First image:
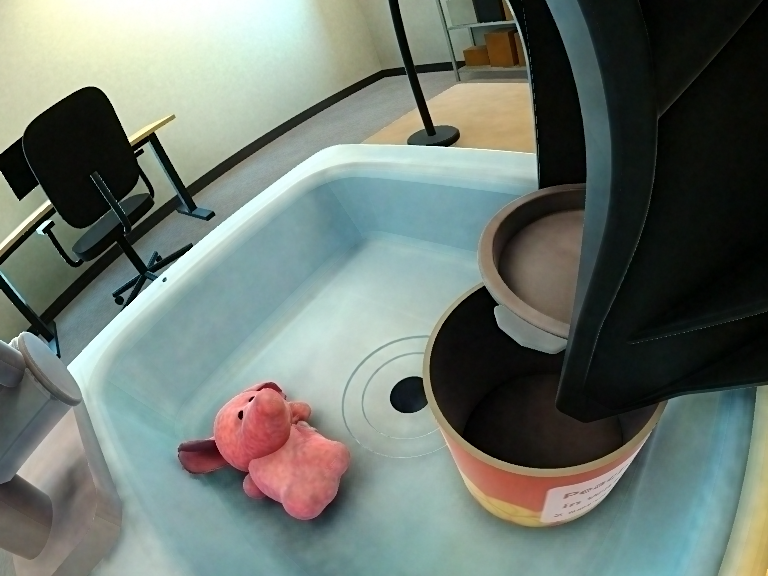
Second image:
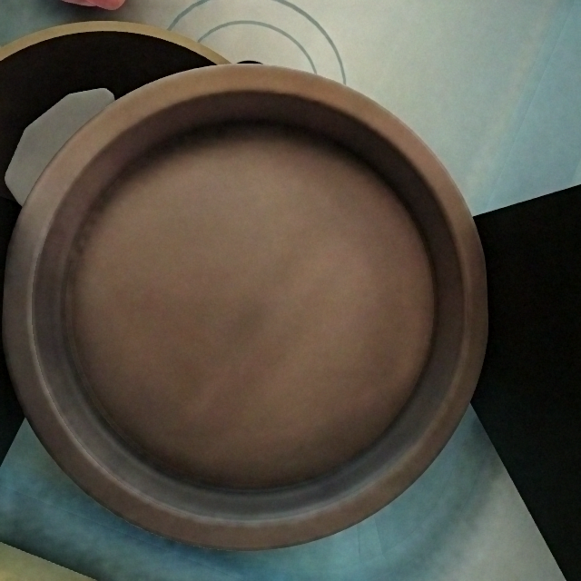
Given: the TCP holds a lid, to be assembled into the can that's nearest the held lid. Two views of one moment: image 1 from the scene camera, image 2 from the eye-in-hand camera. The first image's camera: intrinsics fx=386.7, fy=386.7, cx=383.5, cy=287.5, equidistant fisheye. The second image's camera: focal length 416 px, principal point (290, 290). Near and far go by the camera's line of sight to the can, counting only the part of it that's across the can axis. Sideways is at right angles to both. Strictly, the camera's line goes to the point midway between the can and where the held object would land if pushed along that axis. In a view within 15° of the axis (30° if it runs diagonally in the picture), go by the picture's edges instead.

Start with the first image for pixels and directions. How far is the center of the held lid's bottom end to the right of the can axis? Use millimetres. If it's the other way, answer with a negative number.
10.9

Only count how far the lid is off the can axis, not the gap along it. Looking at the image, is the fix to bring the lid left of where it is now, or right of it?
The fix is to bring it left.

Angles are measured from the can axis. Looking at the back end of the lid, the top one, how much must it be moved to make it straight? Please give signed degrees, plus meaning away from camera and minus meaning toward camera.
-2°

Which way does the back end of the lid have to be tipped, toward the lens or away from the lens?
Toward the lens

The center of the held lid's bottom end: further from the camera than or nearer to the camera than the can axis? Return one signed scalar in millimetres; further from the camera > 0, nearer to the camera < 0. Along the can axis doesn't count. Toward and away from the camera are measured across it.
25.5

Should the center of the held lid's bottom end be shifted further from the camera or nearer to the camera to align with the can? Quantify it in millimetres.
nearer, 25.5 mm

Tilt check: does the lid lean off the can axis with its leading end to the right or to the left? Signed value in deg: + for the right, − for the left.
-2

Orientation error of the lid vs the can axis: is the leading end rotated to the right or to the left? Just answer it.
left
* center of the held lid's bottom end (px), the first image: (599, 269)
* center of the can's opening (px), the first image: (549, 352)
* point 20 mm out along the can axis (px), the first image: (551, 292)
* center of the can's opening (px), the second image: (117, 208)
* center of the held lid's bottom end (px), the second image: (260, 304)
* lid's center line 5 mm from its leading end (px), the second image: (262, 305)
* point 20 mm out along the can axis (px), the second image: (65, 164)
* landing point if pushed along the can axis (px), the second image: (259, 305)
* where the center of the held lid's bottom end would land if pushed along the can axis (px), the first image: (598, 282)

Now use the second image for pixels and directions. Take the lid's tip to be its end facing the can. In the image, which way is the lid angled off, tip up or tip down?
Tip up
